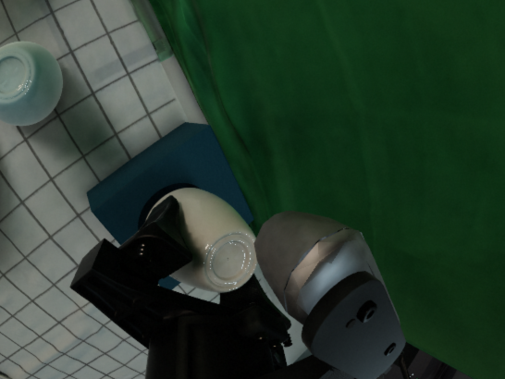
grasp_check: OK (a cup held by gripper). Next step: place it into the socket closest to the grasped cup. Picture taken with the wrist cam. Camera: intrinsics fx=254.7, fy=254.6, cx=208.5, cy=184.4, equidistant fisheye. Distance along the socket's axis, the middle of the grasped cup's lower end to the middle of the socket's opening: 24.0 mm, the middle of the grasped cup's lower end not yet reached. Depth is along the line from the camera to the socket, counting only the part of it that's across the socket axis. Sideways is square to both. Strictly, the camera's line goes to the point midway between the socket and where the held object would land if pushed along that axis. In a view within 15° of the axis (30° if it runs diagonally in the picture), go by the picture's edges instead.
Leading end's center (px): x=186, y=231
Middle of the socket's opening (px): x=177, y=222
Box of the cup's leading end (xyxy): [142, 187, 224, 271]
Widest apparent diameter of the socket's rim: 81 px
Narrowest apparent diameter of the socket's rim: 67 px
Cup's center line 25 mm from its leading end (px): x=198, y=239
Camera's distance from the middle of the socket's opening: 24.1 cm
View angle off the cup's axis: 26 degrees
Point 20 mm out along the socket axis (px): x=186, y=230
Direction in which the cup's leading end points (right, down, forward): [-0.44, -0.09, 0.89]
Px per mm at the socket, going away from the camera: 0.9
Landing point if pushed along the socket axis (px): x=175, y=220
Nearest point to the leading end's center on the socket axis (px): x=188, y=232
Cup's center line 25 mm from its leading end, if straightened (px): x=200, y=243
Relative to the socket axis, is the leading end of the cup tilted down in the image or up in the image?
Down
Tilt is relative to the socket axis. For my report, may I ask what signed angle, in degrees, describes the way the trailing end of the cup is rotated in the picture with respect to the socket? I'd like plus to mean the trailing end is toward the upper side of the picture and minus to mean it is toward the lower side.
+4°
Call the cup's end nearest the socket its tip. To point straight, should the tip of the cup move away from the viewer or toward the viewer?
toward
